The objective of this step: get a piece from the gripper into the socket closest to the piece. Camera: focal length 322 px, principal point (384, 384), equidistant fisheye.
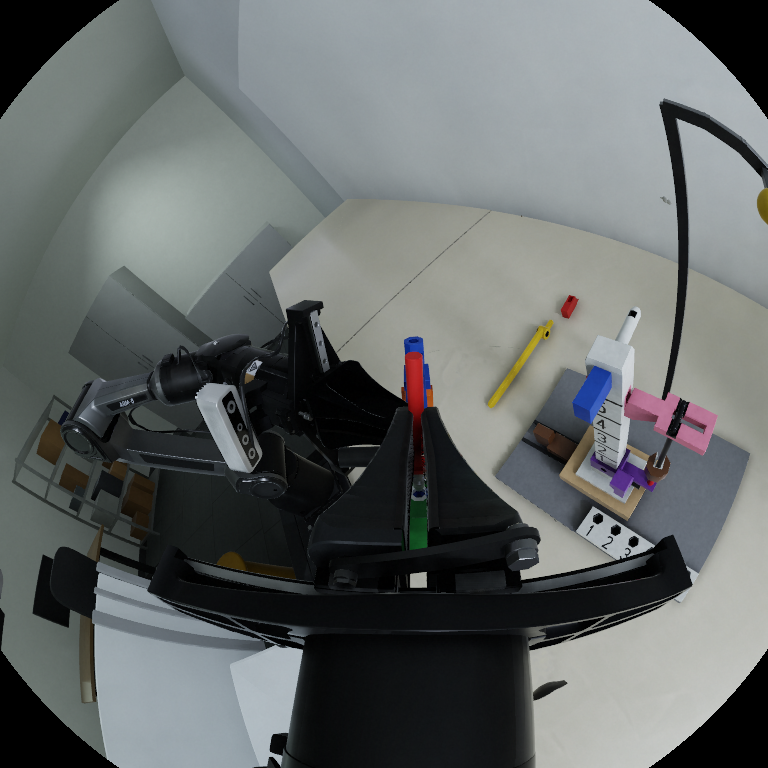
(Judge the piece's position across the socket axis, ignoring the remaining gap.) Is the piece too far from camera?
No

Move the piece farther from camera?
Yes
